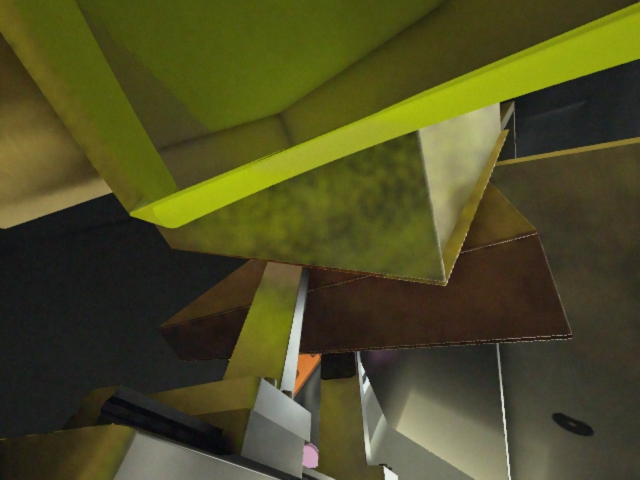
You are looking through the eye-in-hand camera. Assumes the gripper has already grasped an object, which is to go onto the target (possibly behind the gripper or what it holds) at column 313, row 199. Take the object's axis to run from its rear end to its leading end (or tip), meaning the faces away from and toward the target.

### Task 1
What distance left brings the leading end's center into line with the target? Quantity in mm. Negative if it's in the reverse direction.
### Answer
-19
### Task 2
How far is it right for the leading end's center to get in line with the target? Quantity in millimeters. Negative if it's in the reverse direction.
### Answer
19
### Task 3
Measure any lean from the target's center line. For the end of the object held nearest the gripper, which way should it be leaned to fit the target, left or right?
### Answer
left
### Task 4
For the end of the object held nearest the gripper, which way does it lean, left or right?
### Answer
right
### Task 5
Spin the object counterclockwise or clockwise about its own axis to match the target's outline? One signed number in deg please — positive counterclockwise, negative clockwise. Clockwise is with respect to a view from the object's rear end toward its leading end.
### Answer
17
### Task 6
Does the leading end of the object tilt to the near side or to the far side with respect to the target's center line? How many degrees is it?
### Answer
far side, 11°
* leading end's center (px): x=309, y=244
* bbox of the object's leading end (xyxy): [155, 157, 537, 328]
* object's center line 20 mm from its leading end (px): x=319, y=263
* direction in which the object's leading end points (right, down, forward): [-0.48, -0.86, -0.19]
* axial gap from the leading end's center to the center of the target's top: 37 mm
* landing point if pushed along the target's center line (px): x=292, y=207
